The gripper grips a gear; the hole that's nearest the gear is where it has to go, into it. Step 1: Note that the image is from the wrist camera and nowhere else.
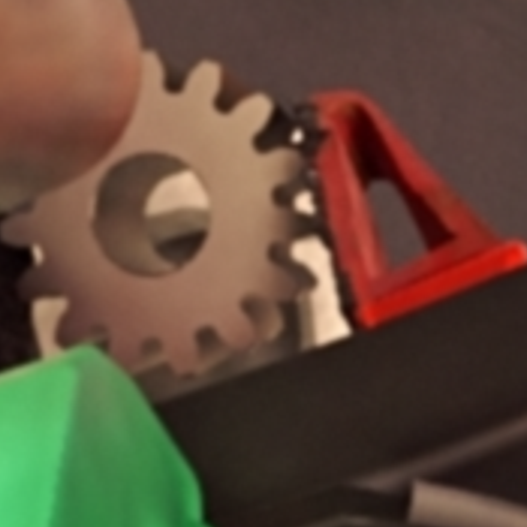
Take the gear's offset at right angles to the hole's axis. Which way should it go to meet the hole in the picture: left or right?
Left
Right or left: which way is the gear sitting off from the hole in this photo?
right
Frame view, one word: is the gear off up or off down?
up
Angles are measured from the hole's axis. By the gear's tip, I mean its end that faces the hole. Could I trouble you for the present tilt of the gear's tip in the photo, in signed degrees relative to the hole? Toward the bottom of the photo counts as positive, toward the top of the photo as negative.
-6°
